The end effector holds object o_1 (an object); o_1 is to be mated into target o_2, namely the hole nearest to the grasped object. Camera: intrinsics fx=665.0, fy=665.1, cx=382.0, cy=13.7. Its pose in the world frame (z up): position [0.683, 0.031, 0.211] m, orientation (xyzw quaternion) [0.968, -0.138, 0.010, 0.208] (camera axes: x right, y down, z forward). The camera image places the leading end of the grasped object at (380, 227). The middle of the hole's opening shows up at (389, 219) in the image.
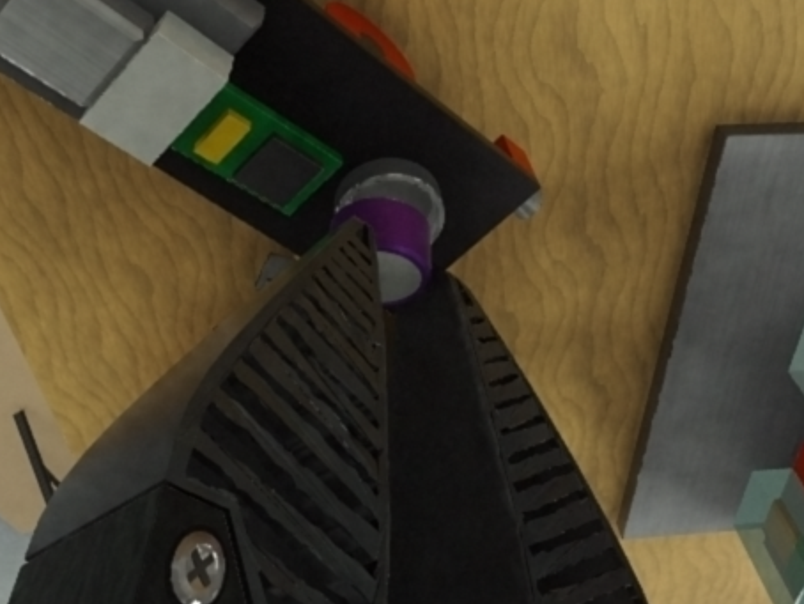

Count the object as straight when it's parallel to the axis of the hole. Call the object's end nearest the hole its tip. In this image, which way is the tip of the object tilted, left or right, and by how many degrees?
Right, 8 degrees
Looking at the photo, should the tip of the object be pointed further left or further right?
It should be pointed further left.
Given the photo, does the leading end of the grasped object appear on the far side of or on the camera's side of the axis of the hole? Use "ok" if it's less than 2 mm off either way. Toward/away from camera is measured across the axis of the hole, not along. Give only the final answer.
Camera's side
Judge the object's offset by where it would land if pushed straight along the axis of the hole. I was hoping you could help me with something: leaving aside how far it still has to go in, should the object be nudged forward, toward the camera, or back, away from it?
back
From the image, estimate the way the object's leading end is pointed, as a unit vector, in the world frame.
[0.17, 0.17, -0.97]
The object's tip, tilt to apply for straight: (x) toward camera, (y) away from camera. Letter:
y
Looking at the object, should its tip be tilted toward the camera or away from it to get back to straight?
away
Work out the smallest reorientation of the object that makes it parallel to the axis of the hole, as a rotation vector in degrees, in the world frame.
[-10, 10, 0]
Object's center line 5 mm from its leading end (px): (379, 251)
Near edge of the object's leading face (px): (374, 194)
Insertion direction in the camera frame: [-0.08, -0.40, 0.91]
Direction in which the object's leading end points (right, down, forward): [0.04, -0.58, 0.81]
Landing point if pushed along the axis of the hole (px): (374, 176)
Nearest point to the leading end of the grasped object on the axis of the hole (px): (396, 273)
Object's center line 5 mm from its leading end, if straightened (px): (382, 247)
